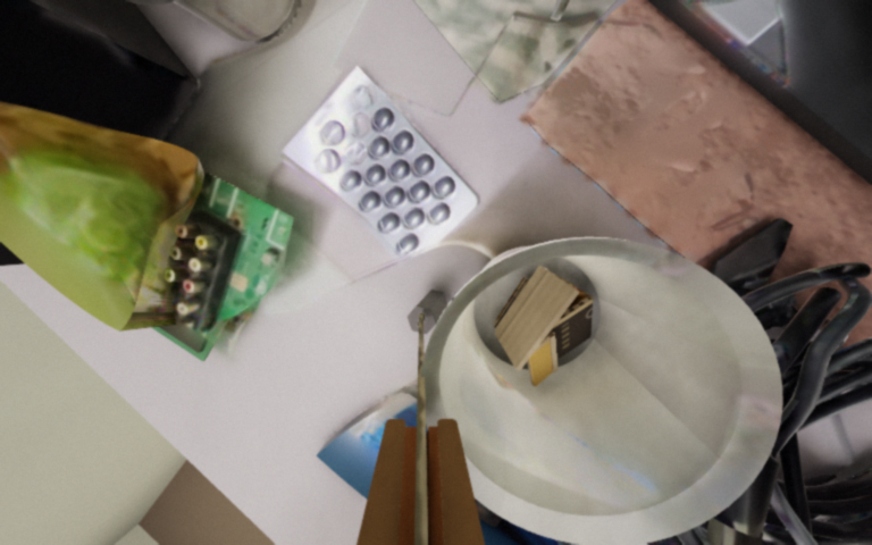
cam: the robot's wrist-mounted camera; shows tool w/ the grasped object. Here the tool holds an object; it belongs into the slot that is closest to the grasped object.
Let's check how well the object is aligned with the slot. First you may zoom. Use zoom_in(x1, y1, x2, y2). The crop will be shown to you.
zoom_in(360, 240, 480, 360)
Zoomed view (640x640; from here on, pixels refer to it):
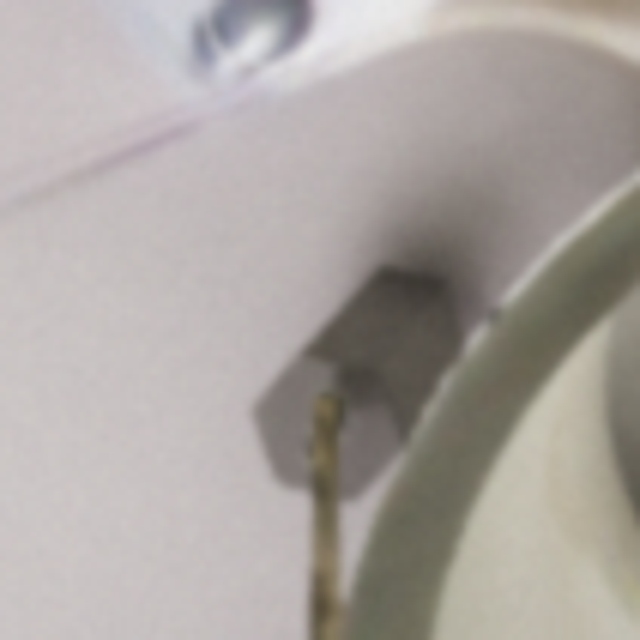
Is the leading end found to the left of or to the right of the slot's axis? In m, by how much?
0.0002 m right
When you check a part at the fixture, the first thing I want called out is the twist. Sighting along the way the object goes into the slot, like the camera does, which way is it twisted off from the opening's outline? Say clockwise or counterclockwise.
counterclockwise
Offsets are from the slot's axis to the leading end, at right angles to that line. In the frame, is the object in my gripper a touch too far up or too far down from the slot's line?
up
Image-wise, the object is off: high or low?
High
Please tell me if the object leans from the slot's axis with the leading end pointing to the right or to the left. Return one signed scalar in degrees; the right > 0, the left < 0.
-13
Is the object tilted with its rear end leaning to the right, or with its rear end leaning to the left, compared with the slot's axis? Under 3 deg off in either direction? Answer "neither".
right
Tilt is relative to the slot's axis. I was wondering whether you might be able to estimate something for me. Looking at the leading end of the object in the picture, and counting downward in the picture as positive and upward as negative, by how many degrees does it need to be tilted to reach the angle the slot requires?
+5°
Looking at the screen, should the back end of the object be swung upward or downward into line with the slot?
upward
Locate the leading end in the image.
(325, 403)
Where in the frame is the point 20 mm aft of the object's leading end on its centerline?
(324, 503)
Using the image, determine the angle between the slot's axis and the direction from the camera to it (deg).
23
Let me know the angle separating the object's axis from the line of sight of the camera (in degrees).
23
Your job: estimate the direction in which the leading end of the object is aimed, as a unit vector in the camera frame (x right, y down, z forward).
[-0.05, -0.24, 0.97]
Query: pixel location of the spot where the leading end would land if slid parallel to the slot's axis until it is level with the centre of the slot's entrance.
(329, 398)
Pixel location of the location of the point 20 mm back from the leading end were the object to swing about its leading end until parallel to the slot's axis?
(264, 481)
